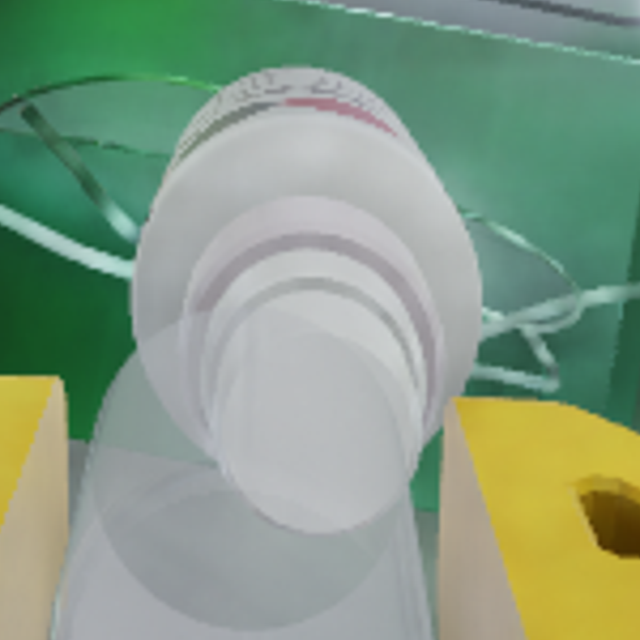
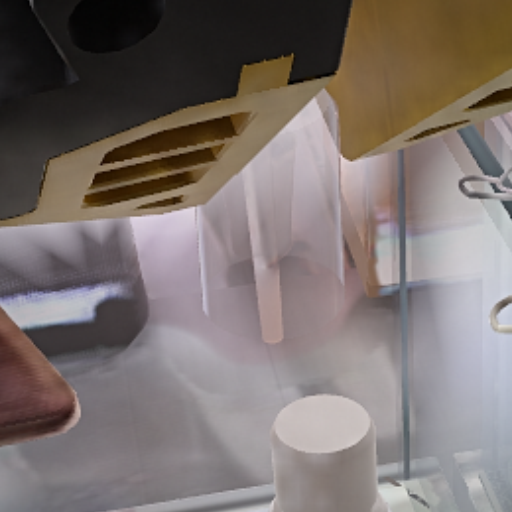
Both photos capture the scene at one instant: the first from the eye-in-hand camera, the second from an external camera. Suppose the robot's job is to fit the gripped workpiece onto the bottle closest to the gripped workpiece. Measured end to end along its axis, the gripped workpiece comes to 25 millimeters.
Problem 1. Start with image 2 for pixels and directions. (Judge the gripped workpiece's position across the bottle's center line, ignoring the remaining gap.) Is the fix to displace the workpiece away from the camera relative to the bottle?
No
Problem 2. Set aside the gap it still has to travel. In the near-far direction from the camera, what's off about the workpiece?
It's too far from the camera.
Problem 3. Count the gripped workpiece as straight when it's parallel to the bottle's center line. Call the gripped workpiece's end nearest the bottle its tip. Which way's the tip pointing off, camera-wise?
Away from the camera.
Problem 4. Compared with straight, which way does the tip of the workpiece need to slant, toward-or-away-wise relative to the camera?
Toward the camera
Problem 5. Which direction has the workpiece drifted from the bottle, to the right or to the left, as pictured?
It has drifted to the left.
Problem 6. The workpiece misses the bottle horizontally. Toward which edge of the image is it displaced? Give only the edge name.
left
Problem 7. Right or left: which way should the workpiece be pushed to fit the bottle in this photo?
It should be pushed to the right.
